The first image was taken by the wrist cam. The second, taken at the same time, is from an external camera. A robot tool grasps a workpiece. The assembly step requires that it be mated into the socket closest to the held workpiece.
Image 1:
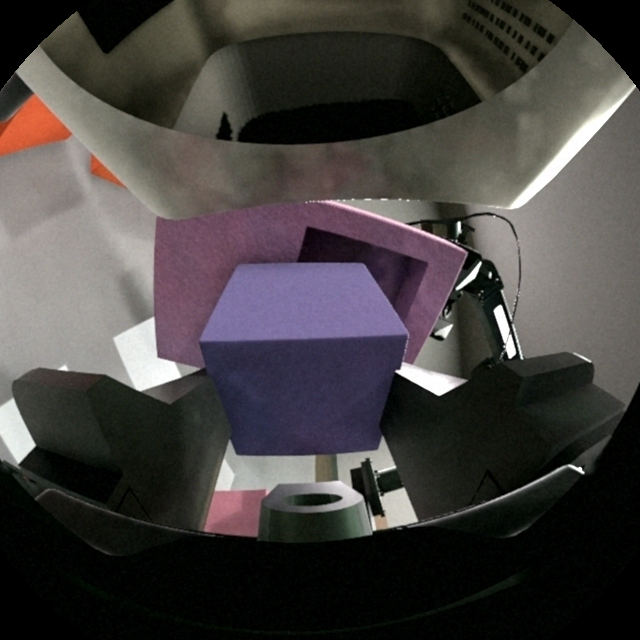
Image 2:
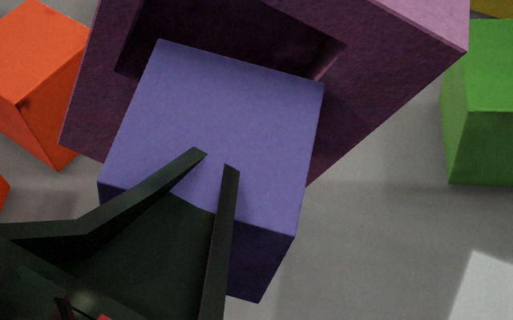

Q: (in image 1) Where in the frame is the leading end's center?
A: [302, 319]
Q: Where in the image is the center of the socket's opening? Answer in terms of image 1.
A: [353, 304]
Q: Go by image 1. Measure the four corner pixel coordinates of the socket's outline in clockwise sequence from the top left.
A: [306, 225], [431, 263], [385, 363], [277, 343]
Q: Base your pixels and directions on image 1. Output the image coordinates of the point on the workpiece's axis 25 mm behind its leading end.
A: [304, 348]
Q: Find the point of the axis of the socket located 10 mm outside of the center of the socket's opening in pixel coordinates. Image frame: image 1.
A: [356, 313]
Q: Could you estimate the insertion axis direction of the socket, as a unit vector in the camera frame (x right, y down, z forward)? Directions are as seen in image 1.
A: [-0.07, -0.50, 0.87]
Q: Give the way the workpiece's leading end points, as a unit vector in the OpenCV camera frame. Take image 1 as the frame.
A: [-0.07, -0.50, 0.86]
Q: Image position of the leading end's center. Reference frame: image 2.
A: [230, 111]
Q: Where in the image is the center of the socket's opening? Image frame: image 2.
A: [221, 59]
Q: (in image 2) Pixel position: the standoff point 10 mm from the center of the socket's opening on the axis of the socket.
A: [213, 80]
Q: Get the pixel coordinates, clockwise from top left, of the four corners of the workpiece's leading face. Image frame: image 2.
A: [158, 33], [327, 83], [288, 173], [152, 134]
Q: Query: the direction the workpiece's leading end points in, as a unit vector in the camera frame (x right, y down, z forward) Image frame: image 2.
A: [0.22, -0.80, 0.56]
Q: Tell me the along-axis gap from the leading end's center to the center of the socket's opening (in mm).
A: 1.1
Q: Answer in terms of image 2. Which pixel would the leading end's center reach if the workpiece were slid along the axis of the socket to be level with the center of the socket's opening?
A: [231, 109]
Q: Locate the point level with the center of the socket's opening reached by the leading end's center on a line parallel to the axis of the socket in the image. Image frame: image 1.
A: [302, 318]
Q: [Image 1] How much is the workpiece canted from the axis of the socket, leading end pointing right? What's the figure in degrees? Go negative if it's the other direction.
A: -0.2
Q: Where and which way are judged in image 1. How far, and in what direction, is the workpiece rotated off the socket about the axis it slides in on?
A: 14.3 degrees counterclockwise
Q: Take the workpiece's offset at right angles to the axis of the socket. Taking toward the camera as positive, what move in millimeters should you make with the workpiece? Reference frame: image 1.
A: 2.0 mm
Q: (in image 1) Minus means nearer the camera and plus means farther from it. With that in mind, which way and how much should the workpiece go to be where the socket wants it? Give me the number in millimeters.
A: -2.0 mm
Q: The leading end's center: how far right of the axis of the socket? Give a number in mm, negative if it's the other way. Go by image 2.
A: +9.4
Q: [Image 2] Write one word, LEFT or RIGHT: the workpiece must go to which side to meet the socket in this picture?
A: LEFT
